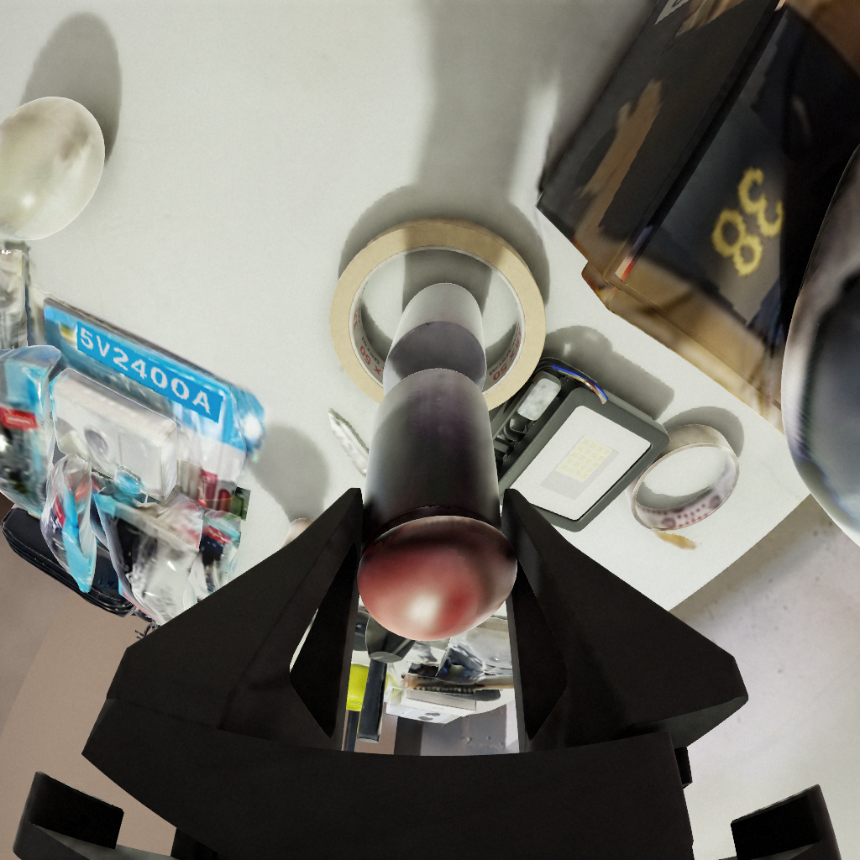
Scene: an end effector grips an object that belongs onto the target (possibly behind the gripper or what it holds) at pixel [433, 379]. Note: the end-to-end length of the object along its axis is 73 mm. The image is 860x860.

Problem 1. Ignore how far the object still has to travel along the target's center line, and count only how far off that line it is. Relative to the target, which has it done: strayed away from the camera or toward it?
away
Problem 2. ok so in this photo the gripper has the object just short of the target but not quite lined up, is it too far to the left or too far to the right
too far to the right
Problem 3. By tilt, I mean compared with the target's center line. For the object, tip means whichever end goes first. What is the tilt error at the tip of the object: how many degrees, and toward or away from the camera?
4° away from the camera
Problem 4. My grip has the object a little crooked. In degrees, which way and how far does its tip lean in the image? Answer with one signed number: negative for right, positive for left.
4°
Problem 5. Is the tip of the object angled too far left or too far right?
Too far left
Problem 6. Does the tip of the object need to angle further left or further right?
Further right
